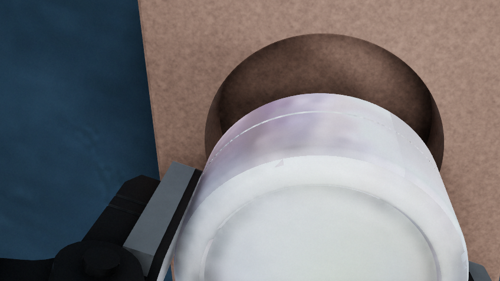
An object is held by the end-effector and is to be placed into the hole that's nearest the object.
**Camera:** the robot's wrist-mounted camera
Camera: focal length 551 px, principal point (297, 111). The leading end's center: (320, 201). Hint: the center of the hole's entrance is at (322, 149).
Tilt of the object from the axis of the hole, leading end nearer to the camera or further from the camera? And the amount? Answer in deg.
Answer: 1 degree nearer
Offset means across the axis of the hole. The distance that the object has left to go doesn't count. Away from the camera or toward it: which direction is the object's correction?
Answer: Toward the camera.
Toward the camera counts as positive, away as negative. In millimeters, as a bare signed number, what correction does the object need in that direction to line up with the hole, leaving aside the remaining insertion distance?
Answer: 11.3
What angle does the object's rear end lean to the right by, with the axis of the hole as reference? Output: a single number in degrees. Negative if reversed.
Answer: 1
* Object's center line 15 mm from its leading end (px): (319, 237)
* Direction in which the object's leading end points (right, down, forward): [0.05, -0.40, 0.92]
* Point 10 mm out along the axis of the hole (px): (321, 168)
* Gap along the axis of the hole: 6.2 mm
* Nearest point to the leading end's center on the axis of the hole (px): (321, 161)
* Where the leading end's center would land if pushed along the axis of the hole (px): (321, 188)
